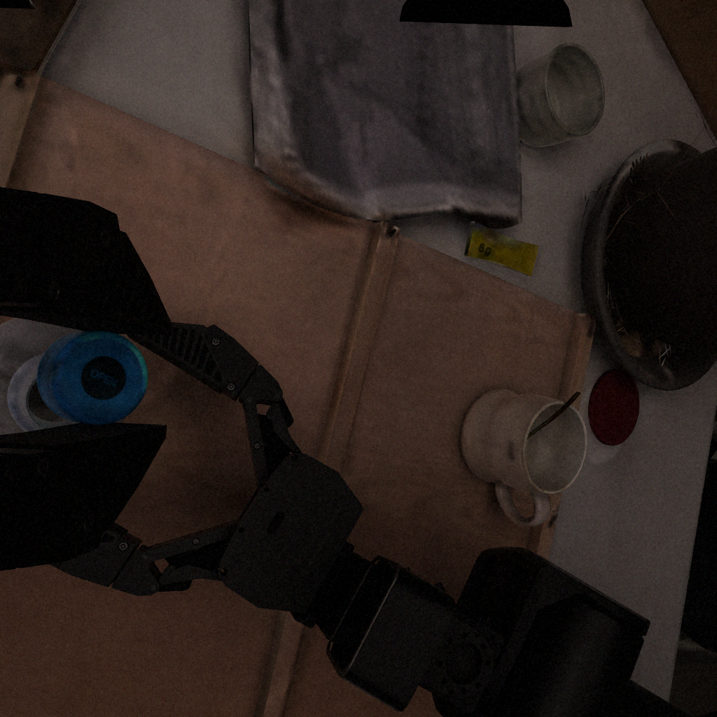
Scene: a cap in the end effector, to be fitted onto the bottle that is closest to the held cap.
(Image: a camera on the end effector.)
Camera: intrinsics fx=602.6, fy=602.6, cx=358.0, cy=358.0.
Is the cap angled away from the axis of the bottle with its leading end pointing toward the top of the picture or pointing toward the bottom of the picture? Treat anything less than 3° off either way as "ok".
ok
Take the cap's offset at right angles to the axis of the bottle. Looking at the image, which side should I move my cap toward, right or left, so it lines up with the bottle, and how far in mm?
Left, 6.3 mm
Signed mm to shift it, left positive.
6.3 mm
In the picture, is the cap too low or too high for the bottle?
It's too high in the picture.
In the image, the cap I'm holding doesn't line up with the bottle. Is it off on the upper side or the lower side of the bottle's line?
upper
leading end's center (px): (86, 376)
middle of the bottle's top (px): (63, 400)
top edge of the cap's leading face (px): (84, 331)
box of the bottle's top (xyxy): [22, 364, 101, 435]
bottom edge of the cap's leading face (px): (87, 422)
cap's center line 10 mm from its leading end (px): (96, 377)
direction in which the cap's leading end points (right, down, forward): [-0.67, 0.00, 0.74]
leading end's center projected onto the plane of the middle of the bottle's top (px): (82, 374)
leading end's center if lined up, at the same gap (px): (66, 403)
